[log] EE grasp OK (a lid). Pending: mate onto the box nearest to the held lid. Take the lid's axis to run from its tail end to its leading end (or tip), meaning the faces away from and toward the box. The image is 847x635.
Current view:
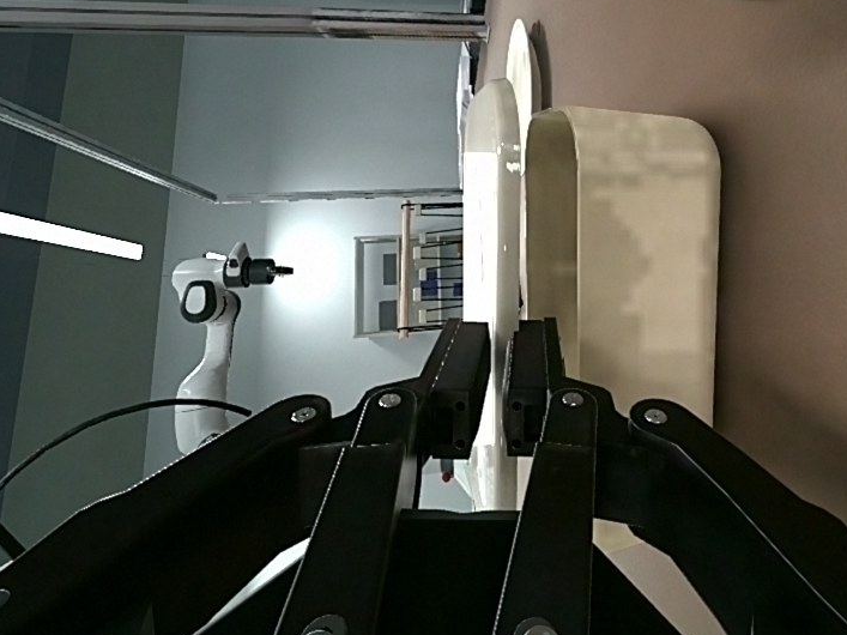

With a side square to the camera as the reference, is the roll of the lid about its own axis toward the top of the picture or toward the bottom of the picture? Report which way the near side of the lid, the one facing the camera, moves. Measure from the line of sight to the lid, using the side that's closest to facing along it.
down

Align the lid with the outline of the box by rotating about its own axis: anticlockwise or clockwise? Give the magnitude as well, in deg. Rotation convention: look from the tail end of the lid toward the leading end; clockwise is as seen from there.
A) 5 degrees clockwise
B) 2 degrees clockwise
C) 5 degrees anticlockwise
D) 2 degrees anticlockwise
B

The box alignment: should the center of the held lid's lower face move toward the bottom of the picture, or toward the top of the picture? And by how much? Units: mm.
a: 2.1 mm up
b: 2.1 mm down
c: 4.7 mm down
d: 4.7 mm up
c

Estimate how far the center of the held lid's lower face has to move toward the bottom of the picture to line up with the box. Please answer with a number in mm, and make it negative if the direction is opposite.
4.7

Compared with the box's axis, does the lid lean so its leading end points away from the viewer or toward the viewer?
away

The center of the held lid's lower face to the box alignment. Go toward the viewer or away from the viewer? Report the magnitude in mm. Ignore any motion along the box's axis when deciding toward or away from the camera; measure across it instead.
Unclear from this view: probably between 0.0 mm and 13.0 mm away. I'd look again from closer, or from another side.
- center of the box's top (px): (545, 311)
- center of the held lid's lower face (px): (491, 305)
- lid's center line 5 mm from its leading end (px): (480, 306)
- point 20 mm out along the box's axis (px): (505, 314)
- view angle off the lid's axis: 82 degrees
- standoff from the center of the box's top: 26.8 mm
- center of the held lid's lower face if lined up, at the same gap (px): (490, 315)
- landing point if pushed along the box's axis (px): (547, 301)
